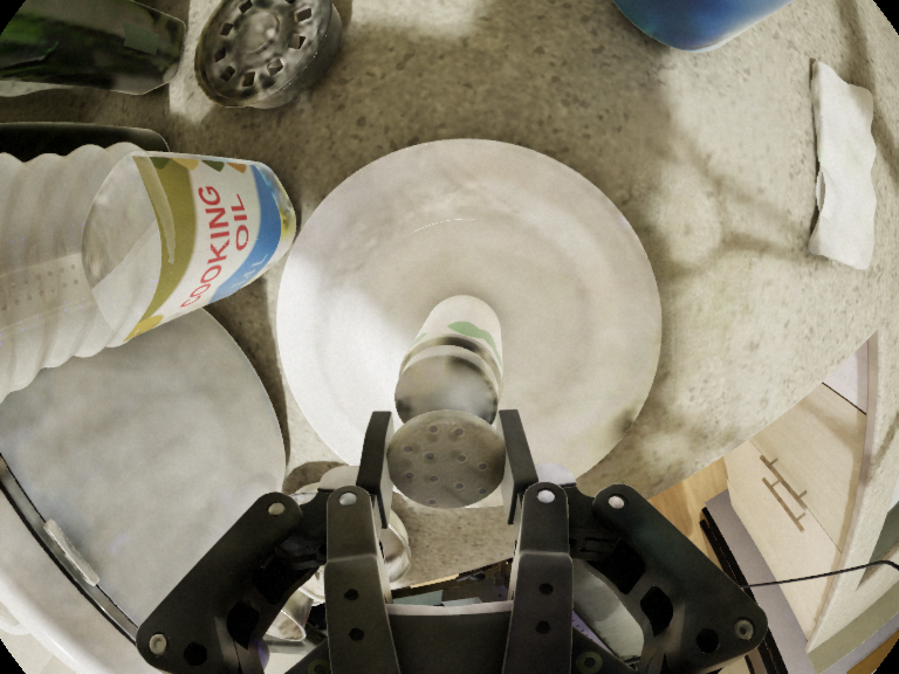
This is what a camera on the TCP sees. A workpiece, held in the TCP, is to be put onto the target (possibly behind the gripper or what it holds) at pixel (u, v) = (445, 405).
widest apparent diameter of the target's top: 105 px
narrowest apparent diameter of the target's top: 90 px

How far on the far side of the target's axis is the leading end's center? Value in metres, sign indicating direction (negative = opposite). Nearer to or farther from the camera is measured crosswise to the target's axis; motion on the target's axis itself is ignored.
0.004
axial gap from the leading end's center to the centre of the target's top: 0.028 m
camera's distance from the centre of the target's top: 14.5 cm
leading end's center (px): [446, 458]
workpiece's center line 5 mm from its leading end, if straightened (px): [444, 468]

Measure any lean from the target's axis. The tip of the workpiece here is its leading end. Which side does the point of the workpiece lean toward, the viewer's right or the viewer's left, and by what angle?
The viewer's left, 7.2°

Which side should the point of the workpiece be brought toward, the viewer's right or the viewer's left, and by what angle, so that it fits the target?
The viewer's right, 7.2°
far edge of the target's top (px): [436, 446]
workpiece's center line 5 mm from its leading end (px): [446, 468]
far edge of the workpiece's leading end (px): [437, 499]
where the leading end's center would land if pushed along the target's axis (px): [455, 415]
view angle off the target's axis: 30.2°
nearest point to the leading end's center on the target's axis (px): [434, 446]
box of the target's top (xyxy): [393, 356, 497, 447]
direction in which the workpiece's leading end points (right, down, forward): [-0.01, -0.34, 0.94]
